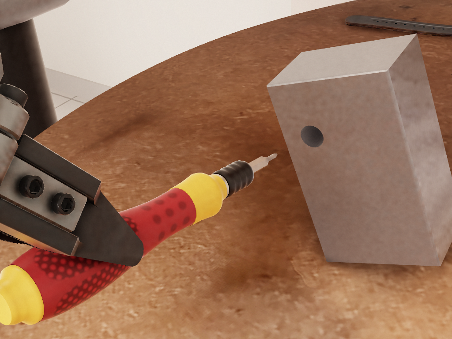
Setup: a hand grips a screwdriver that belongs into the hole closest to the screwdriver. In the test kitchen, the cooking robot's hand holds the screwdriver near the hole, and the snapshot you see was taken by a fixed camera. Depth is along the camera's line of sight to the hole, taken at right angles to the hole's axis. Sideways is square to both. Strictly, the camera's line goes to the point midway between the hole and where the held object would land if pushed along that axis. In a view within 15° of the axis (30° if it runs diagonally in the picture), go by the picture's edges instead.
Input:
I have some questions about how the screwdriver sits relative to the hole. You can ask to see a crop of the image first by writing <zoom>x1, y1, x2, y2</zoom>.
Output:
<zoom>180, 90, 340, 250</zoom>
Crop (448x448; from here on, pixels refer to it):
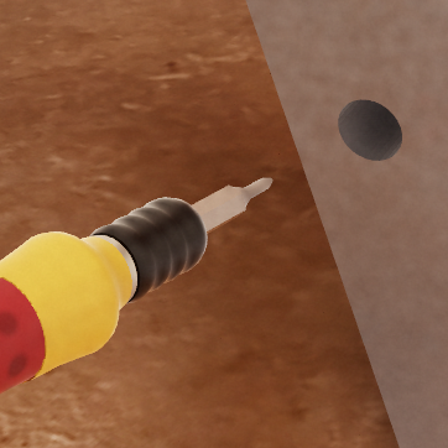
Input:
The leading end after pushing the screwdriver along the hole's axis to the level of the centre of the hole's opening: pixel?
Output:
(334, 108)
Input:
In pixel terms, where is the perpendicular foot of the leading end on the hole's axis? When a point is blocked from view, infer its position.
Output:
(308, 203)
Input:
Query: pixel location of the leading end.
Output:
(271, 180)
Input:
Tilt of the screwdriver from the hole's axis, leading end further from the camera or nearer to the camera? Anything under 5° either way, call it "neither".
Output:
neither
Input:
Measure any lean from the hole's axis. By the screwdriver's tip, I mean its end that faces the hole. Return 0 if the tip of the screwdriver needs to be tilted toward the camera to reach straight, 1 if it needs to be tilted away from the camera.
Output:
0
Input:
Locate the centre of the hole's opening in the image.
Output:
(369, 130)
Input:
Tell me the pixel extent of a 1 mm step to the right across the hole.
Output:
7.0
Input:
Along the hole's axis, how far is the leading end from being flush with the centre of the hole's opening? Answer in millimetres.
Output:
20.7 mm
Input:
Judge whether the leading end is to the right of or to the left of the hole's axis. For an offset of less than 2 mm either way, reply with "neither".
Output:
left
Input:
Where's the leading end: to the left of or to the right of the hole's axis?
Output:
left
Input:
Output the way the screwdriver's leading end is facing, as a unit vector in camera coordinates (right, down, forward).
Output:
[0.62, -0.33, 0.71]
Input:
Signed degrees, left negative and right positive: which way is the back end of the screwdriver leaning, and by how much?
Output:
-13°
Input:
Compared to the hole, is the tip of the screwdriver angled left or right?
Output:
Right.
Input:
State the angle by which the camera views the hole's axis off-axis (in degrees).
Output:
39
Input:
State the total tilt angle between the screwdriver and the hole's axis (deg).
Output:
13
